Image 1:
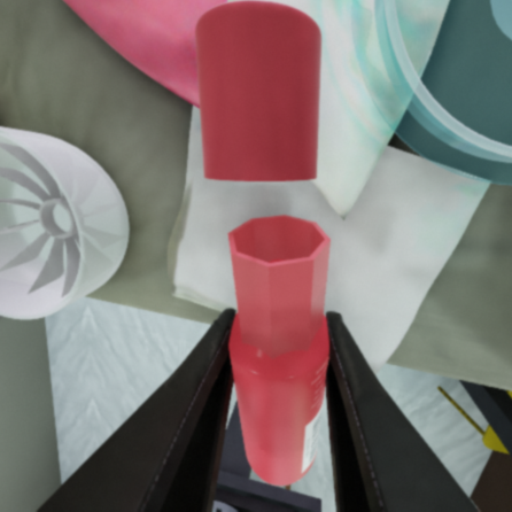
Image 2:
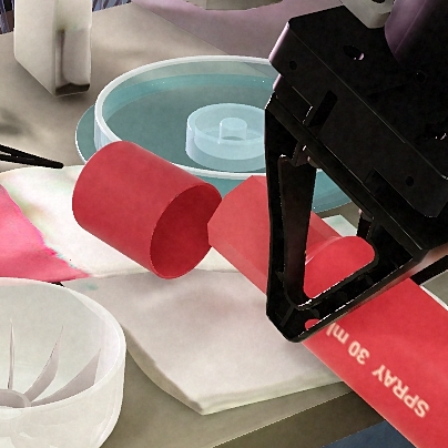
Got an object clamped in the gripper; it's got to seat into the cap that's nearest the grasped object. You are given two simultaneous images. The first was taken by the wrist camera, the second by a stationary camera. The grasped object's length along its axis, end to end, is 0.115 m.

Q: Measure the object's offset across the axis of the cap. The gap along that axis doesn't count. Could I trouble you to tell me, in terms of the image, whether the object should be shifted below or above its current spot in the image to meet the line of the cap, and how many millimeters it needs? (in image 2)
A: Below, 14.2 mm
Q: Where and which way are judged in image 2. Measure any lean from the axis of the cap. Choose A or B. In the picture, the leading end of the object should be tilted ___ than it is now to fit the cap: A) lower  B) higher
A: A
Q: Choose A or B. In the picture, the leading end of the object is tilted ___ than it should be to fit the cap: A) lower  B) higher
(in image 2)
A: B
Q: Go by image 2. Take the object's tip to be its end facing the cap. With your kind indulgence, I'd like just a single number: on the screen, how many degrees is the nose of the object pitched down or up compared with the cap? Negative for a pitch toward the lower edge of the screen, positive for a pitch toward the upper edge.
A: +10.8°
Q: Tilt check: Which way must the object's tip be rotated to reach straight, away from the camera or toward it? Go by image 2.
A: The tip must be rotated 7.4° away from the camera.
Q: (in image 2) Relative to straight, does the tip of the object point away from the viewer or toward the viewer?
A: toward
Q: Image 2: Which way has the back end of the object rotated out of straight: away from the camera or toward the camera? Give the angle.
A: Away from the camera, 7.4°
